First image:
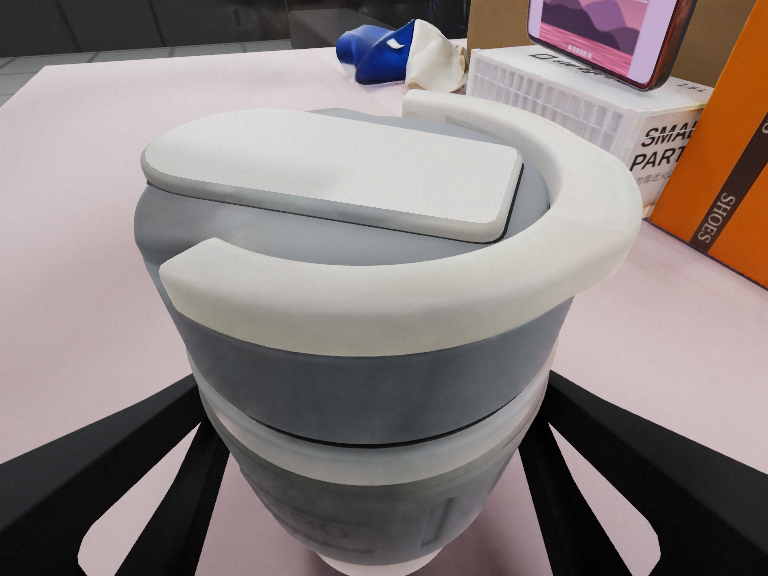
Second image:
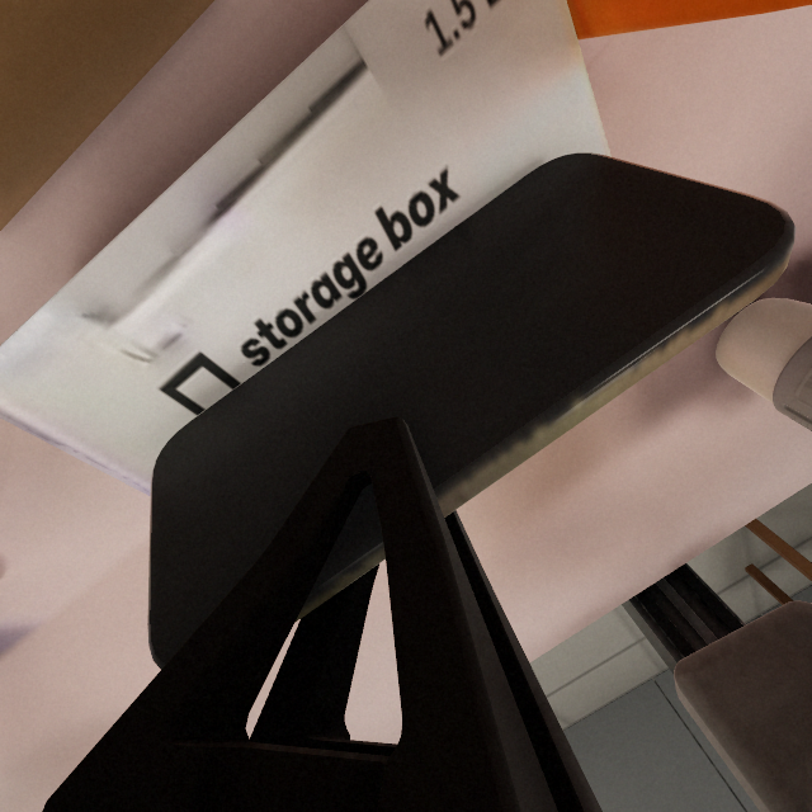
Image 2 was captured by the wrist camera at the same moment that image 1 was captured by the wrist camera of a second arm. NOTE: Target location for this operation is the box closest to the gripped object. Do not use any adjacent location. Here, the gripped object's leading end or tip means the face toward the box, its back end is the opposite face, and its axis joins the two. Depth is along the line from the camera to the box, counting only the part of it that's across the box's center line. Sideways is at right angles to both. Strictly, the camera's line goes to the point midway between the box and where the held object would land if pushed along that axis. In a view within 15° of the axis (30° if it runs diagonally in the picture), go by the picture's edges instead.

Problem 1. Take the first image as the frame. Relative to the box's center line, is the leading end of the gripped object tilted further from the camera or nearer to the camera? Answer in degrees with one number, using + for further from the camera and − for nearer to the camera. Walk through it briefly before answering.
If it were straight, the gripped object would be seen about 80° from end-on
It's seen about 70° from end-on
Its back end leans 80 - 70 = 10° nearer to the camera, so its leading end points further from the camera
Final answer: 10
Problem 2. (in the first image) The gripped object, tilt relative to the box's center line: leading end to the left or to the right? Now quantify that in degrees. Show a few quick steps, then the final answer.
Leading end at x=582, y=62
30 mm back along its center line: x=590, y=20
If it were straight, that would be at x=595, y=19
The difference has a component of 3.9 px to the left
At about 1.39 px/mm, that's 3.9 / 1.39 = 2.8 mm
Its back end leans asin(2.8 / 30) = 5° that way, so its leading end points to the right
Final answer: 5° right
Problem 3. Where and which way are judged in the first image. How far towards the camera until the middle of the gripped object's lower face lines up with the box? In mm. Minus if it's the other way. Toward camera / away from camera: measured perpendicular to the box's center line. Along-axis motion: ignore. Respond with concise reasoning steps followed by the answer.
The first image: leading end at x=582, y=62, box at x=583, y=68
The second image: leading end at x=360, y=309, box at x=324, y=292
Let g be the gap along the axis, d the offset away from the first image's camera, and s the offset to the right in the first image
s ≈ -2.4 mm
In the first image it looks 4.3 mm out along the axis: 0.98 g + 0.19 d = 4.3
In the second image it looks 9.3 mm across the axis (right is positive): -0.91 d + 0.41 s = 9.3
Solving: g = 6.6 mm, d = -11.3 mm
Final answer: -11.3
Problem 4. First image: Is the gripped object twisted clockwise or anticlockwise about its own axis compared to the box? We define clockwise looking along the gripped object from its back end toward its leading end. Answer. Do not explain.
Clockwise
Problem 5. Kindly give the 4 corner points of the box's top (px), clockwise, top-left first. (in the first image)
x=471, y=50, x=550, y=43, x=744, y=95, x=639, y=112
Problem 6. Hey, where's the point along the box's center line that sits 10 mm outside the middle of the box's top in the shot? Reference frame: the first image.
x=587, y=55
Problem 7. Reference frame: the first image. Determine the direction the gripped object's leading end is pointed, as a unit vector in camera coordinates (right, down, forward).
[0.16, 0.66, 0.73]
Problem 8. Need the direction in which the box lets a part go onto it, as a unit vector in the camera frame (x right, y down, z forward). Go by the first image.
[0.00, 0.75, 0.67]
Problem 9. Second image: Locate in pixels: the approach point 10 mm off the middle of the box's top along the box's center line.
x=327, y=302
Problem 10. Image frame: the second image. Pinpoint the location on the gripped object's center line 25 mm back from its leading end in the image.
x=388, y=348
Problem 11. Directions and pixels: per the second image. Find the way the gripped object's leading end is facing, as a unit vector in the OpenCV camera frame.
[-0.40, -0.60, 0.69]
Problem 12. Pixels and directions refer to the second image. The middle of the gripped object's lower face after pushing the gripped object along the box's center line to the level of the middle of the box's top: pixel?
x=356, y=302
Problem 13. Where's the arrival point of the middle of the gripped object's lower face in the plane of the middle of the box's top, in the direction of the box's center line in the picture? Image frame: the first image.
x=579, y=71
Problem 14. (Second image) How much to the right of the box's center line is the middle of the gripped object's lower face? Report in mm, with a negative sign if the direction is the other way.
8.6
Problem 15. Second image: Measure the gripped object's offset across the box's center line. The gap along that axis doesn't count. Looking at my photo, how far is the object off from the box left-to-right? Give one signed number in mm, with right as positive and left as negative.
+8.6 mm
